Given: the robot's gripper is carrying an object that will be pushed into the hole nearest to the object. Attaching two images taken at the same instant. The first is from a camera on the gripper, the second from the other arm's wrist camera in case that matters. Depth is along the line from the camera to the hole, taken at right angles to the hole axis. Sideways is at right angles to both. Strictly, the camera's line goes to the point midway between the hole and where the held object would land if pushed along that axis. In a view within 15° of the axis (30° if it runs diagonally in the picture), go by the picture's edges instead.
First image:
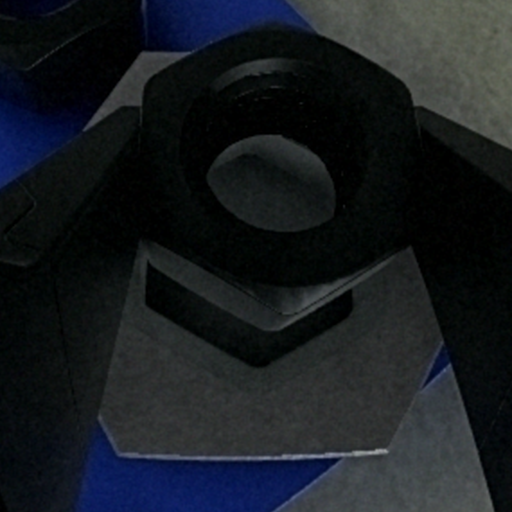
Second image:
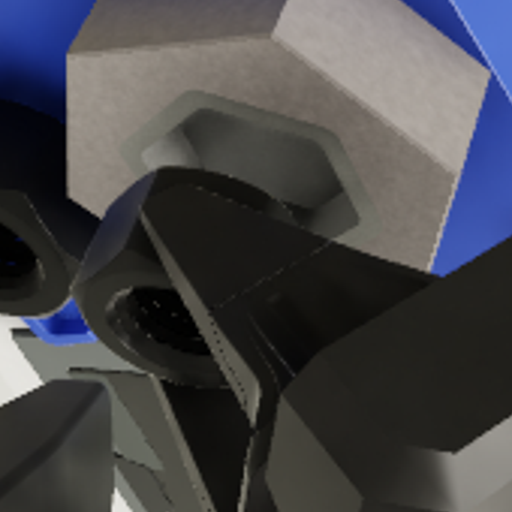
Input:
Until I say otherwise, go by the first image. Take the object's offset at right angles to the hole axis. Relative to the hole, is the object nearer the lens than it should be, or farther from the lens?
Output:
Farther

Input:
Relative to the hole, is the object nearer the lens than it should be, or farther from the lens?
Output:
Farther

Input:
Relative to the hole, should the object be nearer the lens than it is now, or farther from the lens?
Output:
Nearer
